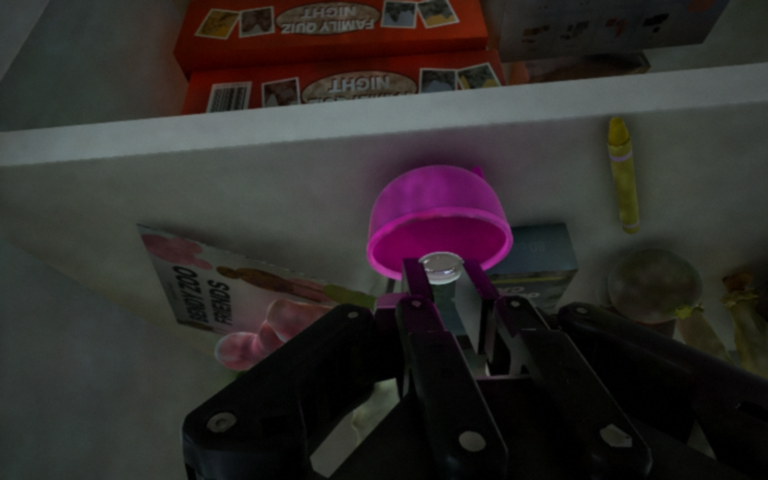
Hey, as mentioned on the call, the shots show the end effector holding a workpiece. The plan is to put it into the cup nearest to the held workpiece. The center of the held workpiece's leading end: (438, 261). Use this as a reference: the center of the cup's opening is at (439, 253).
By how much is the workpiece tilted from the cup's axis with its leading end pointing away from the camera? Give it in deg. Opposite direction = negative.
3
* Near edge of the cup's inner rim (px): (435, 217)
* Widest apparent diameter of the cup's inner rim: 137 px
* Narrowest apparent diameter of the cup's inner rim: 62 px
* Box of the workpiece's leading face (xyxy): [416, 249, 462, 272]
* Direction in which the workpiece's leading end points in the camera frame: [-0.03, -0.84, 0.54]
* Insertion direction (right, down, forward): [-0.04, -0.87, 0.50]
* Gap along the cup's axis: 3 mm
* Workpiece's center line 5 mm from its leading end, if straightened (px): (440, 272)
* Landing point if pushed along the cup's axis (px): (438, 254)
